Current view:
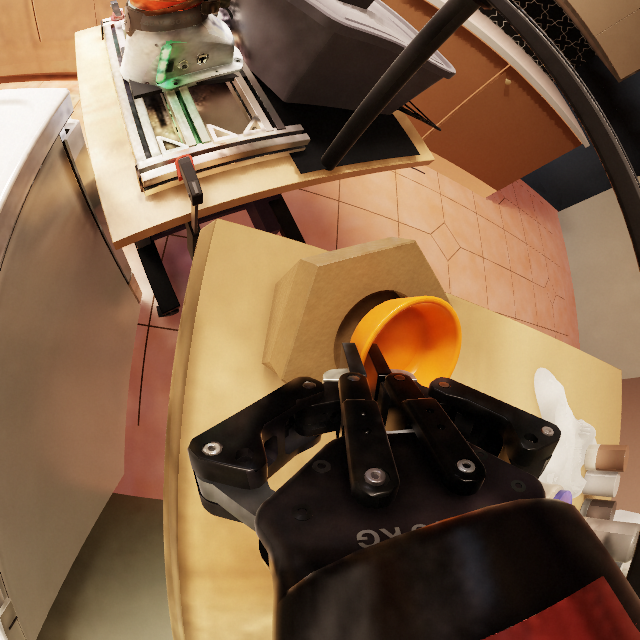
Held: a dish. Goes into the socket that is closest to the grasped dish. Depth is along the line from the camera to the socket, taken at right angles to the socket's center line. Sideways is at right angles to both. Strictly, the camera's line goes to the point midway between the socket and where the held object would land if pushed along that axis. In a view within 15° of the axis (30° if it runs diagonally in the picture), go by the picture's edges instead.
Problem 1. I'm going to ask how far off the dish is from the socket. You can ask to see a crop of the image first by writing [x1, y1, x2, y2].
[260, 220, 480, 440]
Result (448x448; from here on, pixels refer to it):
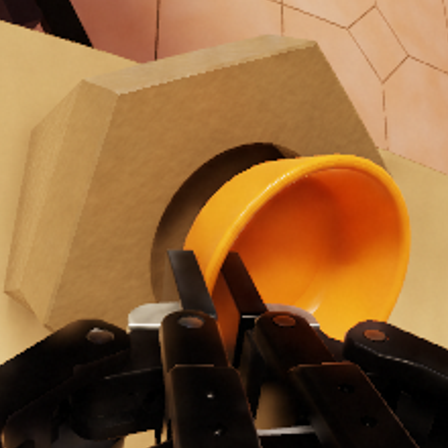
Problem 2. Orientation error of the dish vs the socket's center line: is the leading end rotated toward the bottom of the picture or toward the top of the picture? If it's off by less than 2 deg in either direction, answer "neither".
neither
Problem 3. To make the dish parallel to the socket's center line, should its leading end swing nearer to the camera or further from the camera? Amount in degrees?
0.5 deg further
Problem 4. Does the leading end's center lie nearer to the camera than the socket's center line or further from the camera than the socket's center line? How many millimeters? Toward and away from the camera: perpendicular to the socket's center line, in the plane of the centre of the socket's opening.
9.1 mm nearer
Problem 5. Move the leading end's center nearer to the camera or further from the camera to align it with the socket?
further
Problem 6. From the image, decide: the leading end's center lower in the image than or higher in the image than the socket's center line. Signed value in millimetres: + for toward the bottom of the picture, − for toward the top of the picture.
-1.1
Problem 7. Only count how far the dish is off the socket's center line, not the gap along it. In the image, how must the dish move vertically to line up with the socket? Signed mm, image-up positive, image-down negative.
-1.1 mm
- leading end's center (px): (261, 253)
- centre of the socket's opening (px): (246, 247)
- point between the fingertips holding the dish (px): (199, 280)
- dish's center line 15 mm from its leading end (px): (290, 273)
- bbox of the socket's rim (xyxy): [149, 142, 328, 342]
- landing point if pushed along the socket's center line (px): (230, 234)
